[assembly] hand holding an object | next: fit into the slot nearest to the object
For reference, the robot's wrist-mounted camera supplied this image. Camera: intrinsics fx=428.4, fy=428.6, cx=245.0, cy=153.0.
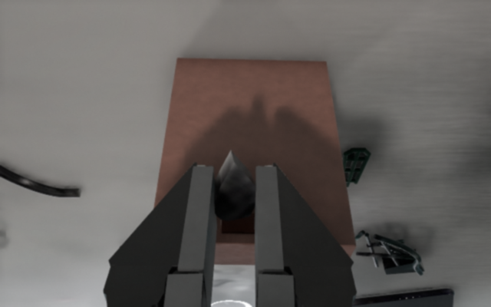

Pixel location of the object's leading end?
(234, 213)
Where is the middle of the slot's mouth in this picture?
(244, 223)
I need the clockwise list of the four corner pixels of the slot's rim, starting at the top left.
(221, 212), (267, 213), (268, 234), (220, 233)
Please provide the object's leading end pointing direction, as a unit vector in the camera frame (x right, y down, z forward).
[-0.03, 0.76, 0.65]
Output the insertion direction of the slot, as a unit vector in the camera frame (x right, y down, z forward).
[-0.02, 0.60, 0.80]
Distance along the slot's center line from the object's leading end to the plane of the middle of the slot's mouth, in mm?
12.0 mm
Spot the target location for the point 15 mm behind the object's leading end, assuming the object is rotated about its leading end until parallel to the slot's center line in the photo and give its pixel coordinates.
(234, 189)
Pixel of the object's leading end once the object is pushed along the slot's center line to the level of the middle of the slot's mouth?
(233, 230)
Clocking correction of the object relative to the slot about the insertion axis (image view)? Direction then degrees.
CW 11 deg
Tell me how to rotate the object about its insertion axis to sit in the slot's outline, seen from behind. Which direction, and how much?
Clockwise, 11 degrees
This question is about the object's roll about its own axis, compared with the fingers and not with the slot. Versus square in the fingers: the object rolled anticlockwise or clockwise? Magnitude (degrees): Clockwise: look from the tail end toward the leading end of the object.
Anticlockwise, 11°
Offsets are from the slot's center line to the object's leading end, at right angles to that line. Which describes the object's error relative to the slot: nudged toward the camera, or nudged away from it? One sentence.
It's nudged toward the camera.
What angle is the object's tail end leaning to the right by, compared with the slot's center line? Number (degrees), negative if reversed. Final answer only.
0
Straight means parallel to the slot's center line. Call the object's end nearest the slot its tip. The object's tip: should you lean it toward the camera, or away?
away
